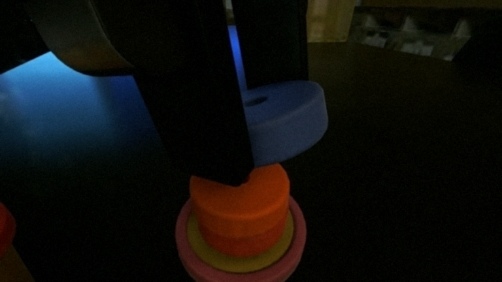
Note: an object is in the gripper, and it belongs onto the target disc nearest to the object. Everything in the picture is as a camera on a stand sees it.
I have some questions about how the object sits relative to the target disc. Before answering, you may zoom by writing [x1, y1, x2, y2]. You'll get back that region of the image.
[140, 32, 390, 282]
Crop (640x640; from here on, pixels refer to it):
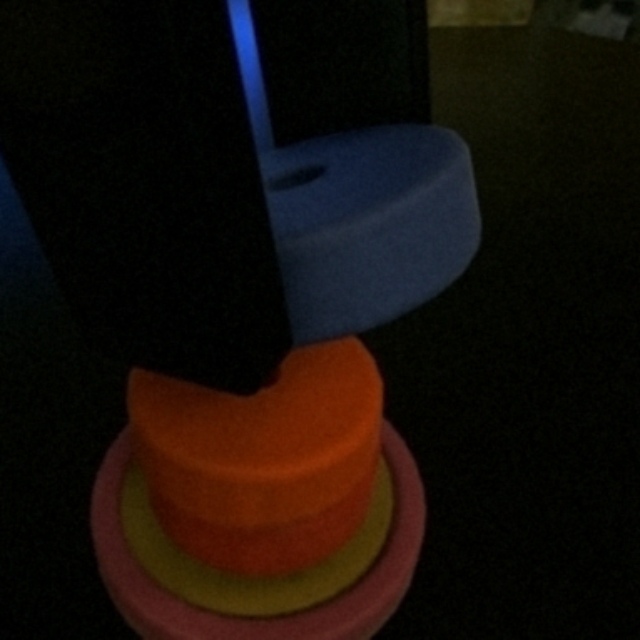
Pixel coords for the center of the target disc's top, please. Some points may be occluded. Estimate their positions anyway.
[257, 371]
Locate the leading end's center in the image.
[320, 264]
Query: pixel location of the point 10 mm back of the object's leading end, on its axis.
[296, 185]
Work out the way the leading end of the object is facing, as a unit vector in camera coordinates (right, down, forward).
[0.29, 0.86, 0.41]
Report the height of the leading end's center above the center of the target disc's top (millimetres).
21.0 mm
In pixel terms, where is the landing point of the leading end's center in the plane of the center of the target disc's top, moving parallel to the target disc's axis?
[309, 395]
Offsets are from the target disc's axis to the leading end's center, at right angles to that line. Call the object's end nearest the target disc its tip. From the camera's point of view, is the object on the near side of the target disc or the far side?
The near side.
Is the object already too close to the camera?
Yes
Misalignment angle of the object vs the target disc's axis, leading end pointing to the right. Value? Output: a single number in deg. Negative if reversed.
19
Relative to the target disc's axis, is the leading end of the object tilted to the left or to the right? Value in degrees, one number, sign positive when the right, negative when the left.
19
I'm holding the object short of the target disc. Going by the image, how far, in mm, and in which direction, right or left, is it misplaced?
7.6 mm, right
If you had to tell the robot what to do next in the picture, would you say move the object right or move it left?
I'd say move it left.
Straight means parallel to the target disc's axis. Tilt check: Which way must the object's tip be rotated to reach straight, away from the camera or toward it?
The tip must be rotated 5° away from the camera.
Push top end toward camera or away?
toward
